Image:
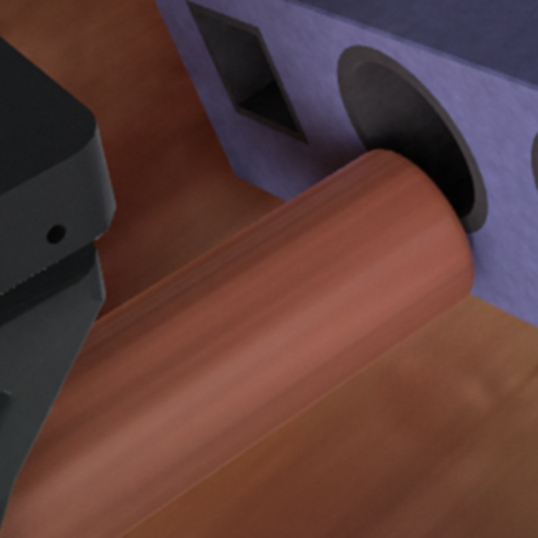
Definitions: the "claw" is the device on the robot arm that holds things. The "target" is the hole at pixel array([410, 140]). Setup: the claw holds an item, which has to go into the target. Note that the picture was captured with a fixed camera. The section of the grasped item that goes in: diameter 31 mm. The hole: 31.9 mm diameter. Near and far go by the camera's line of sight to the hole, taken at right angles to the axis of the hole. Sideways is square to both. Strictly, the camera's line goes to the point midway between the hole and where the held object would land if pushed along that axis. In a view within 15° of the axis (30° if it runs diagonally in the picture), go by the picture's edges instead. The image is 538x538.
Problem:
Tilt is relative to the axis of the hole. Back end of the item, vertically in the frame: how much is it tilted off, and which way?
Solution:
3.9°, up
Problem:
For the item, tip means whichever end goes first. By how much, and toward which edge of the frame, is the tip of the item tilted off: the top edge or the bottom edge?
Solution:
3.9° toward the bottom edge
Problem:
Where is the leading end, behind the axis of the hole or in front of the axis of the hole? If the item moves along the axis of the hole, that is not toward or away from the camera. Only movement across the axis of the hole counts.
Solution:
Behind
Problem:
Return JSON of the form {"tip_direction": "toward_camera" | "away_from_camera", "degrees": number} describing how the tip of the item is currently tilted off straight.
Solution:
{"tip_direction": "away_from_camera", "degrees": 3.1}
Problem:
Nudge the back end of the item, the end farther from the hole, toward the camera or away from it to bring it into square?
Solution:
Away from it
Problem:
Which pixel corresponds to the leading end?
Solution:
(420, 222)
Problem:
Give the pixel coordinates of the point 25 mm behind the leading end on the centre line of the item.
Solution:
(309, 295)
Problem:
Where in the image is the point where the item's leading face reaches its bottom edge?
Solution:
(469, 296)
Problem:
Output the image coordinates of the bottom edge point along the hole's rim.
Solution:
(467, 216)
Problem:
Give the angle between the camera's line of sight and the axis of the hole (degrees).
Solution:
67.0
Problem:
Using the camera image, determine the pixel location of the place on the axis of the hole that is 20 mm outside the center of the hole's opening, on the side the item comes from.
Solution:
(321, 206)
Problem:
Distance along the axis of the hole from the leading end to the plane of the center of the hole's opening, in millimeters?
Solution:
2 mm
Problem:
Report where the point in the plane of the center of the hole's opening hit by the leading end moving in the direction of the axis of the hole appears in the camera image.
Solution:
(427, 217)
